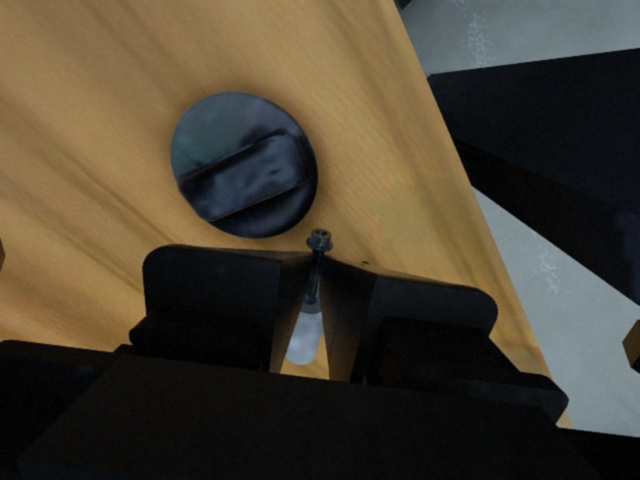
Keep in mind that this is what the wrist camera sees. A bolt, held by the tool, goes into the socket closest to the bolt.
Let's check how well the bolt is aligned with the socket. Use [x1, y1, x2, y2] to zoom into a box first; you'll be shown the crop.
[280, 220, 380, 320]
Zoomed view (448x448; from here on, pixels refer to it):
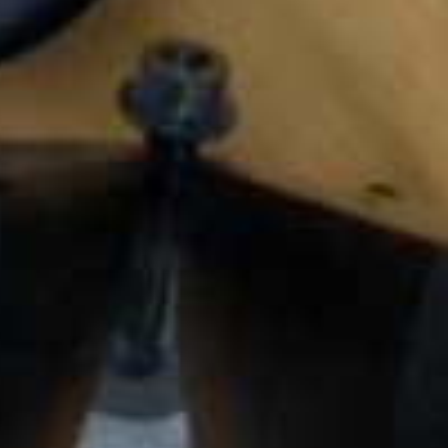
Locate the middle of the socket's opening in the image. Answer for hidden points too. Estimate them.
(132, 354)
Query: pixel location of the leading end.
(140, 328)
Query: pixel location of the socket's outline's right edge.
(165, 360)
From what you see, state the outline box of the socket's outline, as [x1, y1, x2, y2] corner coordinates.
[99, 330, 165, 379]
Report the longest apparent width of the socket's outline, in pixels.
66 px
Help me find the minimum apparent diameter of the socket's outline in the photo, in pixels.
48 px
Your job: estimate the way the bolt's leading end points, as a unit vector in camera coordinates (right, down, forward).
[-0.15, 0.87, 0.47]
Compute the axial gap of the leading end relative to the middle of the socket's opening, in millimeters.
2.7 mm
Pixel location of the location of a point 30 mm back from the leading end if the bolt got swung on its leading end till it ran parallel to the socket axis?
(178, 120)
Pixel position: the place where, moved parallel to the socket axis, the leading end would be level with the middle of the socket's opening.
(137, 344)
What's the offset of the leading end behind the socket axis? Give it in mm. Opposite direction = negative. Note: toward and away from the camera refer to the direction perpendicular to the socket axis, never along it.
+1.9
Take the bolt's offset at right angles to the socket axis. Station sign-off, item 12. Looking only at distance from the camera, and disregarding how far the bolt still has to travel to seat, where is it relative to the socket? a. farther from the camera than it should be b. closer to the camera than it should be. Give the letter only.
a
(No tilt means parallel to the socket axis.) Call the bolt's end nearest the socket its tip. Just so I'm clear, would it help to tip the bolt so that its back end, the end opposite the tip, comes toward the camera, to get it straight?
Yes
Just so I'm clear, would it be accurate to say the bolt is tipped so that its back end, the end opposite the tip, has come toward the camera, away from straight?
No
